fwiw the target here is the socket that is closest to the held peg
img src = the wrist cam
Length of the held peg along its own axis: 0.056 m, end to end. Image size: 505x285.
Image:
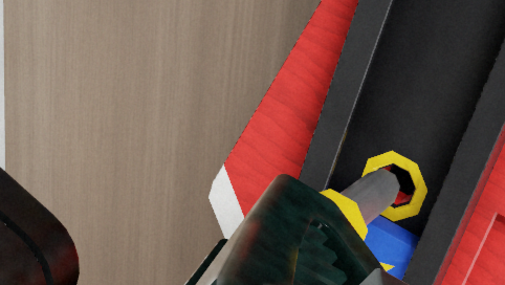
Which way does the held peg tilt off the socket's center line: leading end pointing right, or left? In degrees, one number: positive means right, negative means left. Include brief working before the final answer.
Leading end at (386, 183)
20 mm back along its center line: (352, 210)
If it were straight, that would be at (350, 209)
The difference has a component of 1.3 px right
At about 3.94 px/mm, that's 1.3 / 3.94 = 0.3 mm
Its rear end leans asin(0.3 / 20) = 1° that way, so its leading end points left
Answer: -1
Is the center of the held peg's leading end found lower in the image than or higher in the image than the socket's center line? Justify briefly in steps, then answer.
Leading end at (386, 183), socket at (393, 186)
Gap along the axis ≈ 9.7 mm
Pushed straight in, it lands at (401, 172)
Its miss has a component of 14.9 px up in the image
Scale that way ≈ 3.65 px/mm
Offset = 14.9 / 3.65 = 4.1 mm
Answer: higher
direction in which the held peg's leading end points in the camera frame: [0.39, -0.31, 0.86]
